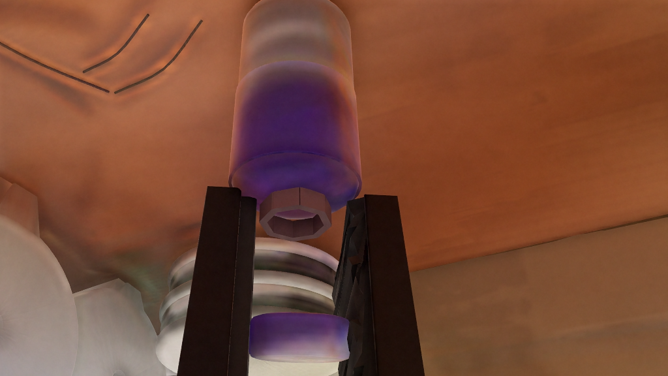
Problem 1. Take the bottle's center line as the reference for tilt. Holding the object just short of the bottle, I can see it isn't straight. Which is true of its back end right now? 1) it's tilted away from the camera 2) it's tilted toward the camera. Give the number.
1
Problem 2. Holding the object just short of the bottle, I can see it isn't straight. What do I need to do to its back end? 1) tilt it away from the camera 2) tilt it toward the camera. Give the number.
2
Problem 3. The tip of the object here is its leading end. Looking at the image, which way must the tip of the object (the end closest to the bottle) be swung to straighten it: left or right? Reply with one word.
left
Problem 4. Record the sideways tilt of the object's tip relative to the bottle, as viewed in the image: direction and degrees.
Right, 2°
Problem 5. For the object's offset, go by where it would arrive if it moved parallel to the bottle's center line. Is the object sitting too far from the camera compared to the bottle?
Yes
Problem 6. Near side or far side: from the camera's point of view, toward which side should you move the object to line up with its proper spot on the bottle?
Near side
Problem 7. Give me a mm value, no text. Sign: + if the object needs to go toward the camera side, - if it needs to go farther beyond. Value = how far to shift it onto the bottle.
3
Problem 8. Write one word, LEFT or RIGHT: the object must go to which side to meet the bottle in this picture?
LEFT
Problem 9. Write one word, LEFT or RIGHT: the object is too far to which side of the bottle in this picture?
RIGHT
